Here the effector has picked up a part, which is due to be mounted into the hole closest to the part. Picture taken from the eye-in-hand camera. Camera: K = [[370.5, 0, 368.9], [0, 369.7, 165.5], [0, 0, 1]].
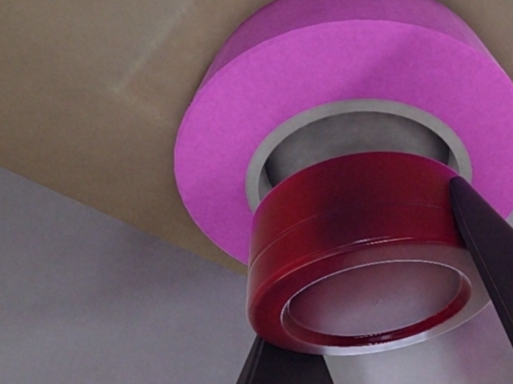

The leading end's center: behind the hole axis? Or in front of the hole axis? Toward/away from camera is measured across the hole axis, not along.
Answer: in front

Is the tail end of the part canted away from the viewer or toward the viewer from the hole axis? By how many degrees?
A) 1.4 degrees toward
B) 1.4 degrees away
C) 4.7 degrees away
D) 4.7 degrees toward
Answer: C

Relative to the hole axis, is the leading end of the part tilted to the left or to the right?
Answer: left

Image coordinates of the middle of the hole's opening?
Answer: [361, 195]

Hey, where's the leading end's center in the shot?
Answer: [365, 230]

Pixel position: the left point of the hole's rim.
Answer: [261, 204]

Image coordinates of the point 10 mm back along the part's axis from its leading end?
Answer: [372, 274]

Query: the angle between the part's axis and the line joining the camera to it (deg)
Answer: 55.9

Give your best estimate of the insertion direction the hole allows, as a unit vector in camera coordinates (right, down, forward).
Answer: [-0.08, -0.66, 0.75]

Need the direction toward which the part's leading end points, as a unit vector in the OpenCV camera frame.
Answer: [-0.15, -0.71, 0.69]

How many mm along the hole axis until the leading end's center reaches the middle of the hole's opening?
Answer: 12 mm

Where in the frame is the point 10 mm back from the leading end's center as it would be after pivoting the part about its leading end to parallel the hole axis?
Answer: [369, 272]

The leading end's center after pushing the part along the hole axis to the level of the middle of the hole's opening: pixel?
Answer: [361, 189]
